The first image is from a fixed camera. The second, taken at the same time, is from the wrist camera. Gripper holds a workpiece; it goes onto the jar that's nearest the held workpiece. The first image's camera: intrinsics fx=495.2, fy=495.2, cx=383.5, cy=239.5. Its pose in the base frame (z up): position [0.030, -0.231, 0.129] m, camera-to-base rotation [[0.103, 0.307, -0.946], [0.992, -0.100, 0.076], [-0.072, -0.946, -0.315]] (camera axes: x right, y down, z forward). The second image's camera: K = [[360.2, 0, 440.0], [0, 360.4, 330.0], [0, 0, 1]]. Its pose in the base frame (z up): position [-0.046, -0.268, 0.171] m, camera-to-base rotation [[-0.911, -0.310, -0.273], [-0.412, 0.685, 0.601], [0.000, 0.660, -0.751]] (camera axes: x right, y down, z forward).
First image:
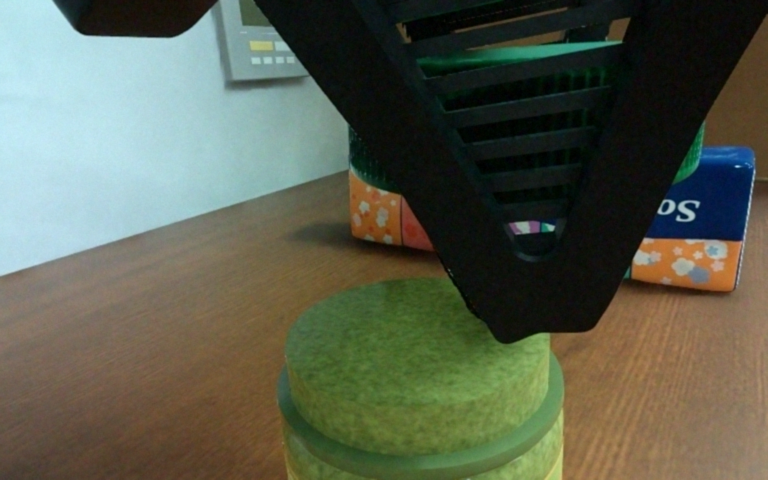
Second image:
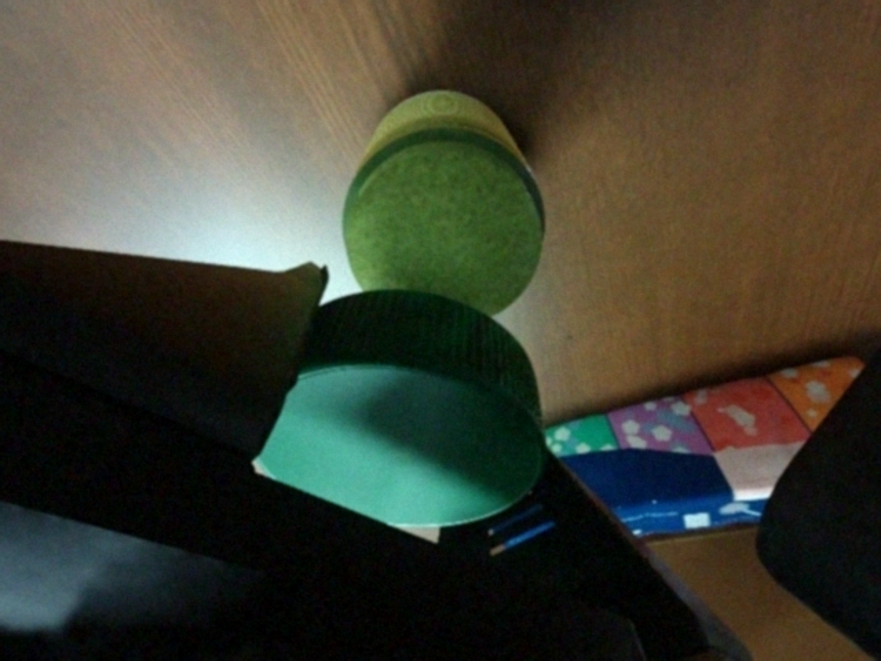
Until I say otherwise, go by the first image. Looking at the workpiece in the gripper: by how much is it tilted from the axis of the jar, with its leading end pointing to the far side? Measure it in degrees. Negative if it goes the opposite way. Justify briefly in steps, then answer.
If it were straight, the workpiece would be seen about 81° from end-on
It's seen about 77° from end-on
Its tail end leans 81 - 77 = 4° to the near side, so its leading end points to the far side
Final answer: +4
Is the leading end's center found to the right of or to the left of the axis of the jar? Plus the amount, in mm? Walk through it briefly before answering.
Leading end at [510, 155], jar at [414, 325]
Gap along the axis ≈ 36.9 mm
Pushed straight on, it lands at [509, 316]
Its miss has a component of 95.1 px right
Scale that way ≈ 4.42 px/mm
Offset = 95.1 / 4.42 = 21.5 mm
Final answer: right, 21.5 mm
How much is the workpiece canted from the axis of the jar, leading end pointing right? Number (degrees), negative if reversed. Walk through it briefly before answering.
Leading end at [510, 155]
20 mm back along its center line: [513, 52]
If it were straight, that would be at [511, 52]
The difference has a component of 1.3 px right
At about 5.36 px/mm, that's 1.3 / 5.36 = 0.2 mm
Its tail end leans asin(0.2 / 20) = 1° that way, so its leading end points left
Final answer: -1
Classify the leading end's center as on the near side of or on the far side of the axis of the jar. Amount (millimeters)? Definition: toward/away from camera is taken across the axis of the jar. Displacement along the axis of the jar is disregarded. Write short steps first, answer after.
The first image: leading end at [510, 155], jar at [414, 325]
The second image: leading end at [407, 394], jar at [444, 256]
Let g be the gap along the axis, d the offset away from the first image's camera, and s the offset to the right in the first image
s ≈ 21.5 mm
In the first image it looks 33.4 mm out along the axis: 0.88 g + 0.47 d - 0.05 s = 33.4
In the second image it looks -10.4 mm across the axis (right is positive): 0.77 d - 0.63 s = -10.4
Solving: g = 37.0 mm, d = 4.1 mm
Final answer: far side, 4.1 mm
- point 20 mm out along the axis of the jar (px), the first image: [409, 242]
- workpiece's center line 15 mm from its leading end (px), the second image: [399, 445]
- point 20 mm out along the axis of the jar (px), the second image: [445, 295]
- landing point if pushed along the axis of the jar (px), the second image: [414, 307]
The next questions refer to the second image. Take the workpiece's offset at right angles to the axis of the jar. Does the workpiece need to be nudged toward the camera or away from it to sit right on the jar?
Toward it
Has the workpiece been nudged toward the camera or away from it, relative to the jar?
Away from it
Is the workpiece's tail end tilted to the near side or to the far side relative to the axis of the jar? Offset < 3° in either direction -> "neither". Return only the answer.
neither
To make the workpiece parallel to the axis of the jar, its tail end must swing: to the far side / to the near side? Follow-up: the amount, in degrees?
far side, 1°
